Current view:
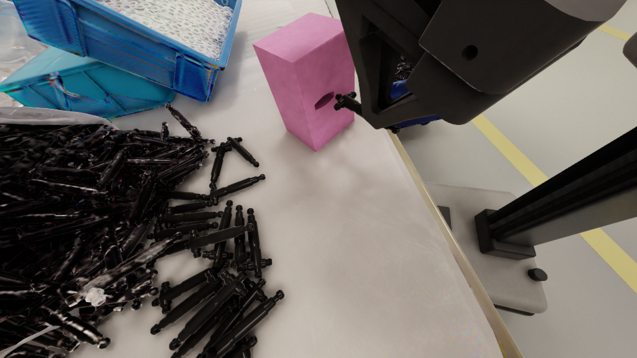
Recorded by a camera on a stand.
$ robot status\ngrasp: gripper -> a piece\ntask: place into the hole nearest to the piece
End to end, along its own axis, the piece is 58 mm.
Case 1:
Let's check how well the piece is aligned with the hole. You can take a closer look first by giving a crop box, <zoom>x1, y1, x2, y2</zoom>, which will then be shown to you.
<zoom>270, 40, 410, 180</zoom>
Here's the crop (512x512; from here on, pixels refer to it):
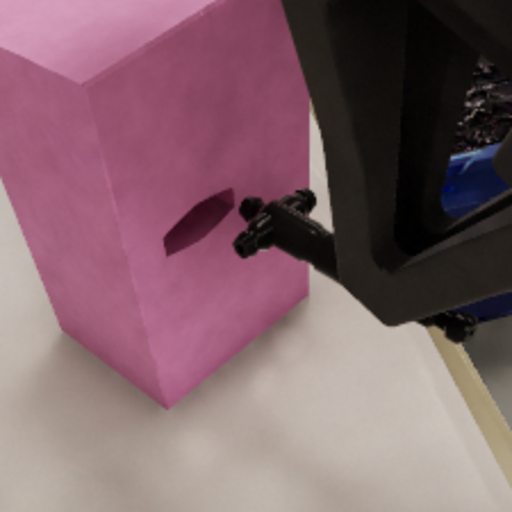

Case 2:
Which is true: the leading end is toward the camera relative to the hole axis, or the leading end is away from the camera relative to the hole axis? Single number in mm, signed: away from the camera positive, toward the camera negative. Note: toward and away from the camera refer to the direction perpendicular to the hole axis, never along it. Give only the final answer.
1.7

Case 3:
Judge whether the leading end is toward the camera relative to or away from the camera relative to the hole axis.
away

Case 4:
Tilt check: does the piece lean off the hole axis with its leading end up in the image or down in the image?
up

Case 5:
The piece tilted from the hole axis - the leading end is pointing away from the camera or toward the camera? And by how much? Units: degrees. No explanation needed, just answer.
toward, 1°

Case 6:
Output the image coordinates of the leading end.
(246, 206)

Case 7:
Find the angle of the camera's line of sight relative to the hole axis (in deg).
51°

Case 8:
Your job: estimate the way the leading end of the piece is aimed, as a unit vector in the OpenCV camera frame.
[-0.67, -0.59, 0.45]

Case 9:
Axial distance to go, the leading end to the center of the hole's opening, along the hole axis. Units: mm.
8.7 mm

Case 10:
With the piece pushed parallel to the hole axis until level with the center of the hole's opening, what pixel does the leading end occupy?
(218, 192)

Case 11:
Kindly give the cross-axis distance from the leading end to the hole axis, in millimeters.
7.5 mm
